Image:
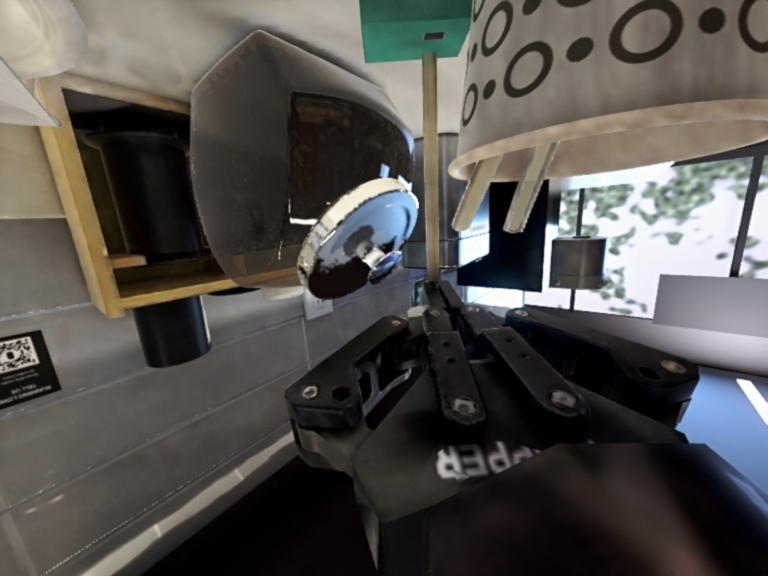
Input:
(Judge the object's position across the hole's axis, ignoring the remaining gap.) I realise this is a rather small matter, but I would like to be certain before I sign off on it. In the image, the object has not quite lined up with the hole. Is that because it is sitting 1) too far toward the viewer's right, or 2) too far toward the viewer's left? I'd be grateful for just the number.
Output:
2
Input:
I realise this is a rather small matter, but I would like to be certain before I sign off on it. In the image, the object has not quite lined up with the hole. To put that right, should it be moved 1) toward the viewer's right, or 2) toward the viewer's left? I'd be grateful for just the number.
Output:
1
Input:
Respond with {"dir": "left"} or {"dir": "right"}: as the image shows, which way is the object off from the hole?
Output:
{"dir": "left"}
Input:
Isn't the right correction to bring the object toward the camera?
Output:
Yes
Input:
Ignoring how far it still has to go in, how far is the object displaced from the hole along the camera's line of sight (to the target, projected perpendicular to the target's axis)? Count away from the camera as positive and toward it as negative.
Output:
+3.1 mm
